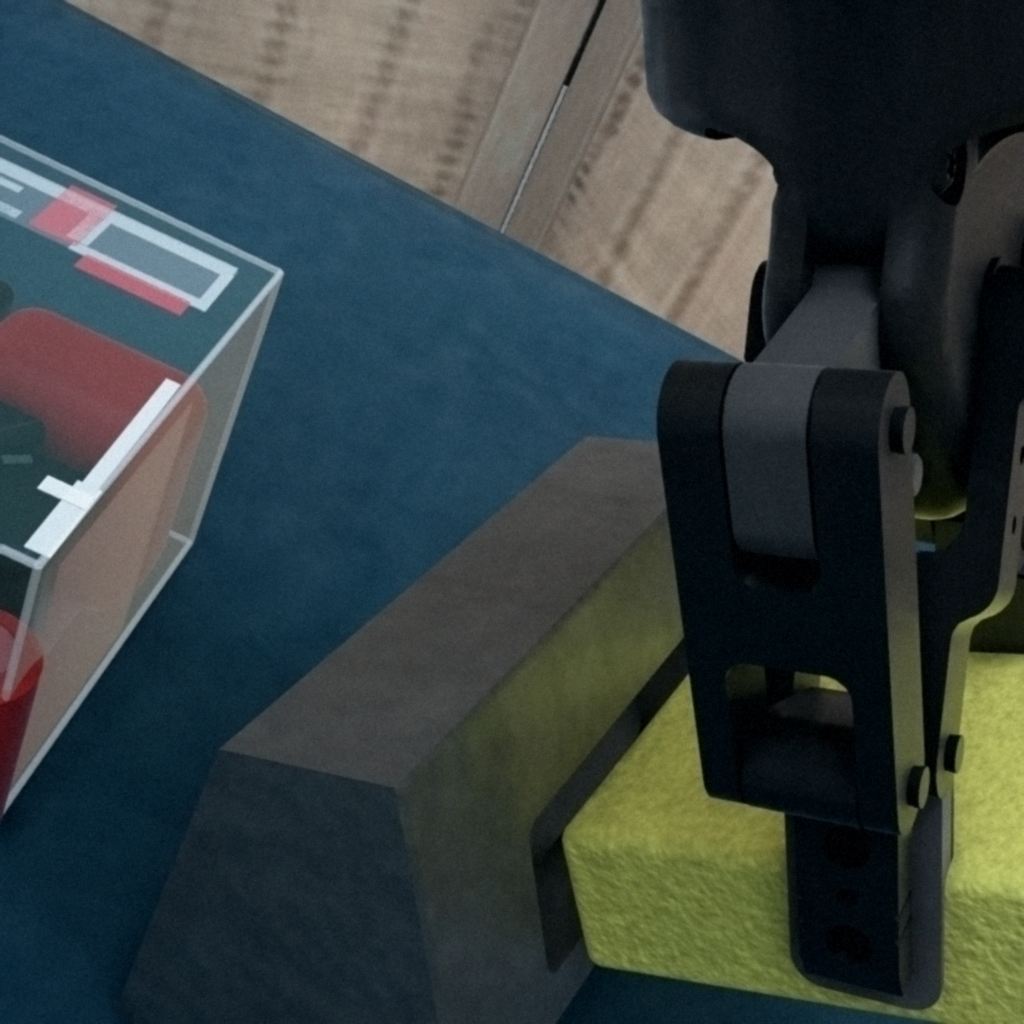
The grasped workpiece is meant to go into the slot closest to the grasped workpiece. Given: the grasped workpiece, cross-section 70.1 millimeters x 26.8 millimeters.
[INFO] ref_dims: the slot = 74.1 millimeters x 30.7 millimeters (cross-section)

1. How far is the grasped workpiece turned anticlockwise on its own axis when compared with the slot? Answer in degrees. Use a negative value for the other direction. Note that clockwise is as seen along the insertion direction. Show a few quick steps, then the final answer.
Across its leading end, its midline runs from (642, 722) to (668, 847)
Matched to the slot, that would run from (641, 723) to (668, 846)
So it's rolled about 1° clockwise
=> -1
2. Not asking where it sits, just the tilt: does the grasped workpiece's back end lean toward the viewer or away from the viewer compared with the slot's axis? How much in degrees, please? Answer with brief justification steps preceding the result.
If it were straight, the grasped workpiece would be seen about 68° from end-on
It's seen about 65° from end-on
Its back end leans 68 - 65 = 3° toward the viewer, so its leading end points away from the viewer
=> 3° toward
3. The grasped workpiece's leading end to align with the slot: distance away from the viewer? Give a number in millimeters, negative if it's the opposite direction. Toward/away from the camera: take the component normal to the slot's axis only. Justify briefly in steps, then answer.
Leading end at (655, 786), slot at (634, 780)
Gap along the axis ≈ 3.9 mm
Pushed straight in, it lands at (635, 782)
Its miss has a component of 1.8 px away from the viewer
Scale that way ≈ 2.17 px/mm
Offset = 1.8 / 2.17 = 0.8 mm
=> -0.8
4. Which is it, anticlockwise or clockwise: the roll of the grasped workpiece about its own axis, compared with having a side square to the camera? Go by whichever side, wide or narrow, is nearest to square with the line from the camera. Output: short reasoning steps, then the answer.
Across its leading end, its midline runs from (642, 722) to (668, 847)
Square to the camera, that would run from (661, 713) to (649, 860)
So it's rolled about 34° anticlockwise
=> Anticlockwise
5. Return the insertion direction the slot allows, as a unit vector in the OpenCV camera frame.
[-0.87, -0.10, 0.48]
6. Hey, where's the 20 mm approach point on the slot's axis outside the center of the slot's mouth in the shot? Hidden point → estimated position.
(739, 801)
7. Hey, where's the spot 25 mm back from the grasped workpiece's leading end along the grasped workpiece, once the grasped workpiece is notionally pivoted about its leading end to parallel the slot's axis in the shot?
(789, 813)
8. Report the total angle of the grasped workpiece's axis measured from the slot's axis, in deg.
6
